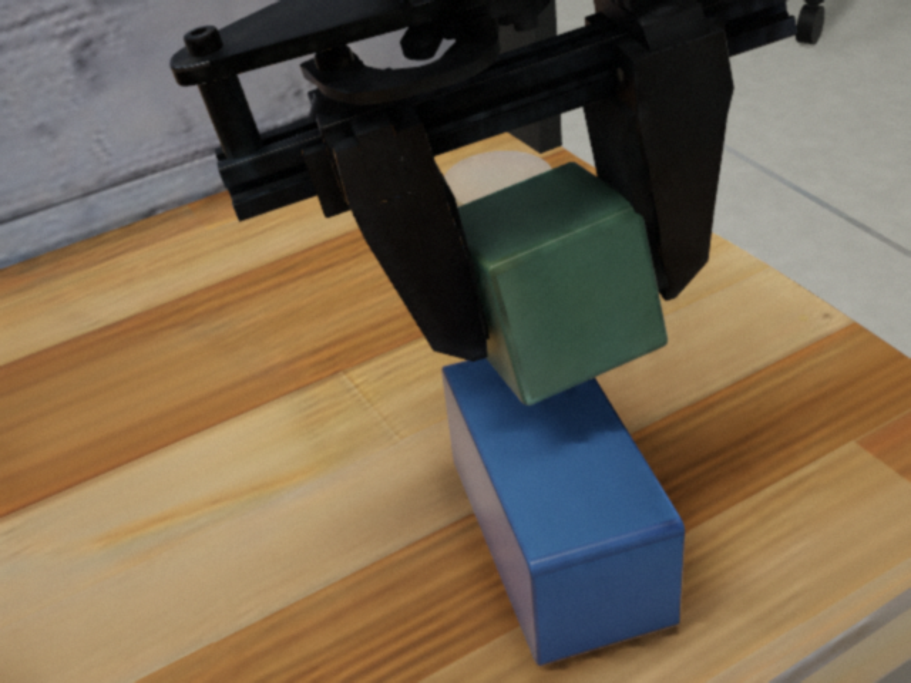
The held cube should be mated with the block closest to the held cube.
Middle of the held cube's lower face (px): (567, 345)
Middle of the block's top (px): (551, 436)
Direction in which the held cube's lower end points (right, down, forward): [0.26, 0.82, 0.51]
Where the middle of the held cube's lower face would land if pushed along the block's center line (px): (569, 391)
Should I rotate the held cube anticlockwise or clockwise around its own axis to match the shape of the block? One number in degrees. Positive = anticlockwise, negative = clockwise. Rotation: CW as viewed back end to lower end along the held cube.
-6
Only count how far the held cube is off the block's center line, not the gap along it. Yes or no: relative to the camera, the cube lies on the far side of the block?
Yes
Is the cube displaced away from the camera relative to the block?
Yes
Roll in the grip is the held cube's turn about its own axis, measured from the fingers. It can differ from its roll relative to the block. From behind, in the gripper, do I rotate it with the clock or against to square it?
with
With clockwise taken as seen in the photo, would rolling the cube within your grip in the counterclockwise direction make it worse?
Yes
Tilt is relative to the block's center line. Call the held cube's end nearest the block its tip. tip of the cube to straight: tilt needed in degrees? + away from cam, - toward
+6°
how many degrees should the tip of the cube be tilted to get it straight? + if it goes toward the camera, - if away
-6°
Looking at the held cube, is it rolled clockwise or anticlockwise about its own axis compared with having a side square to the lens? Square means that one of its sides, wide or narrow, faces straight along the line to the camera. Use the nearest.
Anticlockwise
